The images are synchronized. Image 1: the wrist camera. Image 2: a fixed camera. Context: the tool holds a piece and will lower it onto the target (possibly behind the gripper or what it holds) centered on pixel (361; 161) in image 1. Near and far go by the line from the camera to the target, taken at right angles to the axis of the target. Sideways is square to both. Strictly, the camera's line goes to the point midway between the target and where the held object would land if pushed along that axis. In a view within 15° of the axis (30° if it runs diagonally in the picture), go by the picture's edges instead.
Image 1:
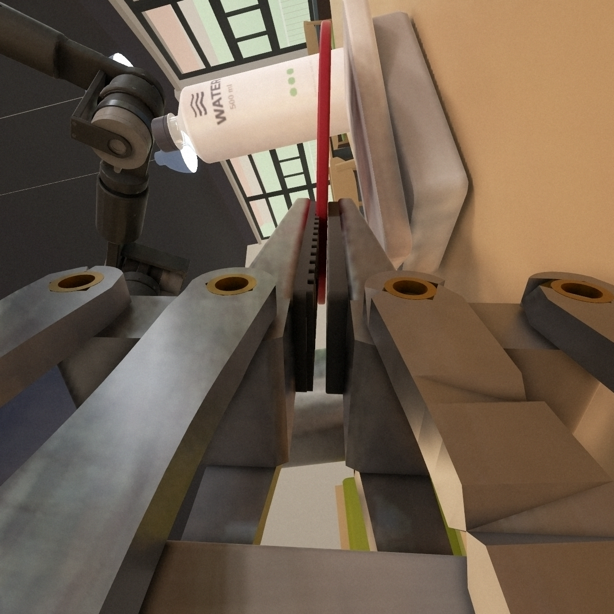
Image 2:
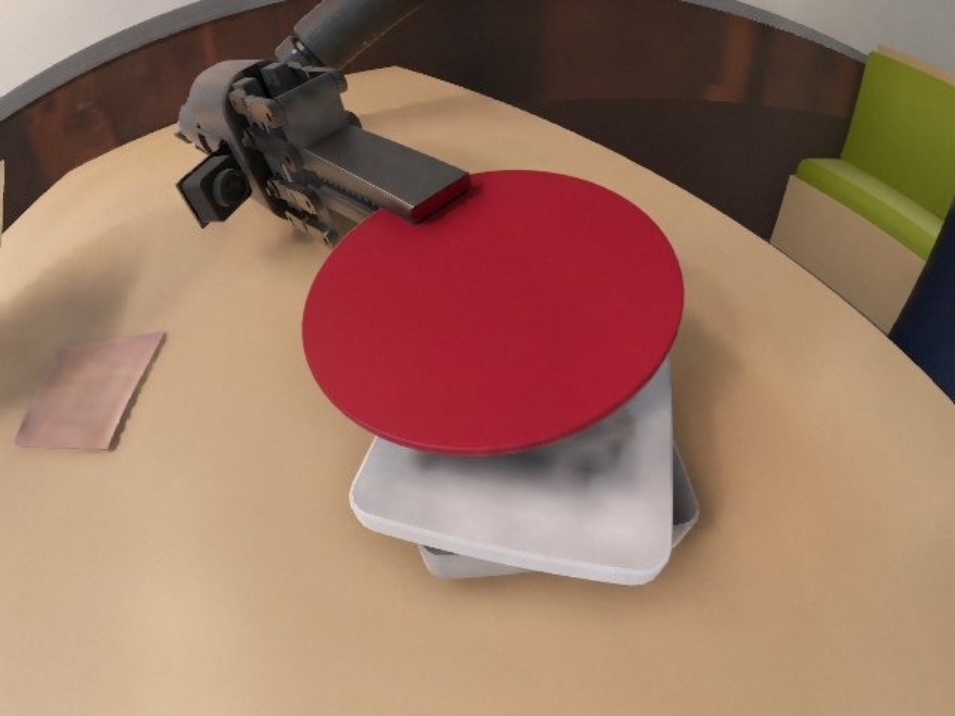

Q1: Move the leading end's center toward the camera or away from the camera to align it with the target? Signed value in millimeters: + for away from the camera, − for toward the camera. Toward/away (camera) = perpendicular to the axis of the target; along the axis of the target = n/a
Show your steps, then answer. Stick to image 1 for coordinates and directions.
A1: Image 1: leading end at (327, 180), target at (361, 161)
Image 2: leading end at (485, 276), target at (543, 366)
Let g be the gap along the axis, d the offset away from image 1's camera, and s the offset downward in image 1
s ≈ 4.2 mm
In image 1 it looks 13.1 mm out along the axis: 1.0 g + 0.1 d = 13.1
In image 2 it looks -15.3 mm across the axis (right is positive): 0.88 d + 0.48 s = -15.3
Solving: g = 15.1 mm, d = -19.7 mm
Answer: 19.7

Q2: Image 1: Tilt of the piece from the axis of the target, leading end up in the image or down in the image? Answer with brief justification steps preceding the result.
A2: Leading end at (327, 180)
10 mm back along its center line: (301, 180)
If it were straight, that would be at (301, 186)
The difference has a component of 5.6 px up in the image
At about 2.83 px/mm, that's 5.6 / 2.83 = 2.0 mm
Its tail end leans asin(2.0 / 10) = 12° that way, so its leading end points down in the image
Answer: down

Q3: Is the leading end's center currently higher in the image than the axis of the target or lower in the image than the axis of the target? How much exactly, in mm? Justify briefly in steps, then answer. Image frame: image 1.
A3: Leading end at (327, 180), target at (361, 161)
Gap along the axis ≈ 15.1 mm
Pushed straight on, it lands at (368, 172)
Its miss has a component of 11.4 px down in the image
Scale that way ≈ 2.72 px/mm
Offset = 11.4 / 2.72 = 4.2 mm
Answer: 4.2 mm lower

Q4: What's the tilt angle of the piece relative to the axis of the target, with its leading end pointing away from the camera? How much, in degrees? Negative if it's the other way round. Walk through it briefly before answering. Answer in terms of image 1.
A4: If it were straight, the piece would be seen about 90° from end-on
It's seen about 90° from end-on
Its tail end leans 90 - 90 = 0°
Answer: 0
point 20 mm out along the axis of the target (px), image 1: (314, 171)
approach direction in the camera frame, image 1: [0.98, -0.16, -0.12]
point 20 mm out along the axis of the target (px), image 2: (548, 297)
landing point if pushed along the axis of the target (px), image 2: (487, 325)

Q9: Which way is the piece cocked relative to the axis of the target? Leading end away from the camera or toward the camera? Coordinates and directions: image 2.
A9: away

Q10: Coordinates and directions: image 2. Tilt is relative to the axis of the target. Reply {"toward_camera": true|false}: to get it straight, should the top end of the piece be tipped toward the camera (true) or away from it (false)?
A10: {"toward_camera": false}

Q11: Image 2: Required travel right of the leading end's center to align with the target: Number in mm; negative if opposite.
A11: 14.0

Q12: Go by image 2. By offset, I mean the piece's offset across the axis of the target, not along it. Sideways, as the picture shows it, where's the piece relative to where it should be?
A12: Too far left
